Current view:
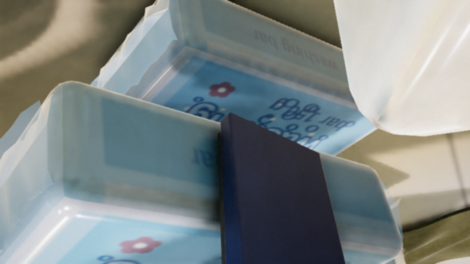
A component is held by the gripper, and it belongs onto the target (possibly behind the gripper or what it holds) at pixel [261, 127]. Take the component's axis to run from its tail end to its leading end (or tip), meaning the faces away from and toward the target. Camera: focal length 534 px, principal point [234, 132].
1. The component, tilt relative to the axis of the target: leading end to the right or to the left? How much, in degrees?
1° left
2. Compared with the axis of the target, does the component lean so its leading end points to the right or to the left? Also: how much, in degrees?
1° left
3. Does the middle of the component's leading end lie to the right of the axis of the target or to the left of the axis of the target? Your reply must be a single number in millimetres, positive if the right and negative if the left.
-22.3
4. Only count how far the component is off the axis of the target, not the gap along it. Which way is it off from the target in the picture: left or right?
Left
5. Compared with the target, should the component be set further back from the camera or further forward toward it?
Further back
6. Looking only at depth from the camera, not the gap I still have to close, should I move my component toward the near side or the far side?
Toward the far side.
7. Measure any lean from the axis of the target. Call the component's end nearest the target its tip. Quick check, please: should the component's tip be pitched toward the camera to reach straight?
Yes
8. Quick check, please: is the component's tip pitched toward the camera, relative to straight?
No
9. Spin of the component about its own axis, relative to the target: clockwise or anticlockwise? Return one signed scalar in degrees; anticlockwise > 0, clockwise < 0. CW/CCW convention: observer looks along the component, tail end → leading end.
-1
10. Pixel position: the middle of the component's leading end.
[195, 175]
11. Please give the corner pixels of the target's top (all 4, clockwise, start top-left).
[186, 49], [395, 120], [307, 176], [106, 136]
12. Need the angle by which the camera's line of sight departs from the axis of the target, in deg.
60
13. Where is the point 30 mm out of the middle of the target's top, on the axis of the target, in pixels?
[279, 206]
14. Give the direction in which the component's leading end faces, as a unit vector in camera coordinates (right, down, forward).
[-0.18, -0.82, 0.55]
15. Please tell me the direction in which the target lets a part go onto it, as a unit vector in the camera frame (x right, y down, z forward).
[-0.17, -0.85, 0.50]
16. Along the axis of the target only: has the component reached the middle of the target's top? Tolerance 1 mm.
No
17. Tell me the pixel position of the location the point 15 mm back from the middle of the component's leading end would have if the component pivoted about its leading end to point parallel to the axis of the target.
[203, 227]
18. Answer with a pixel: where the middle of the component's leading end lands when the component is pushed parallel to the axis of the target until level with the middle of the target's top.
[182, 87]
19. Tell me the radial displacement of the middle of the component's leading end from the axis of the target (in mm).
39.6
